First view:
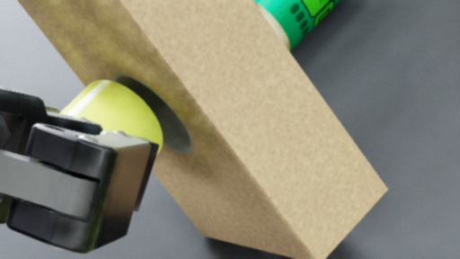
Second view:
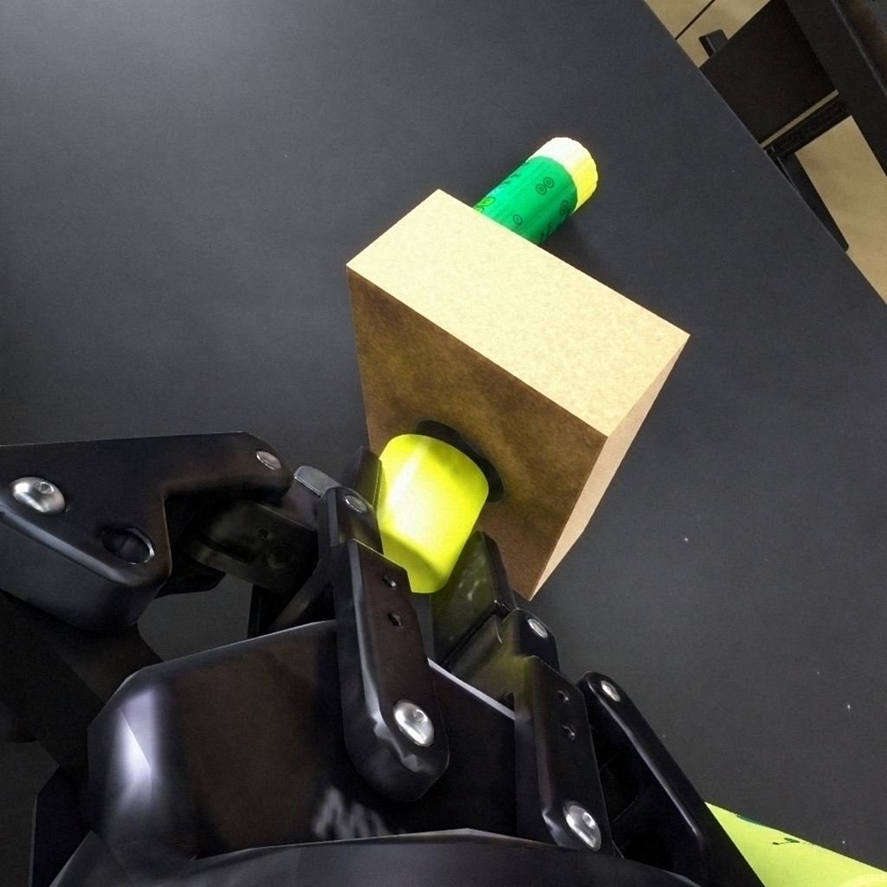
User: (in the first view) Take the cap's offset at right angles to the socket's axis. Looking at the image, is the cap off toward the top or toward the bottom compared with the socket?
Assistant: It's off toward the top of the image.
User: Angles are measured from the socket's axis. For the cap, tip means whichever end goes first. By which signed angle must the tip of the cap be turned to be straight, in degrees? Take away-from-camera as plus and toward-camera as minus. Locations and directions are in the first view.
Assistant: -16°
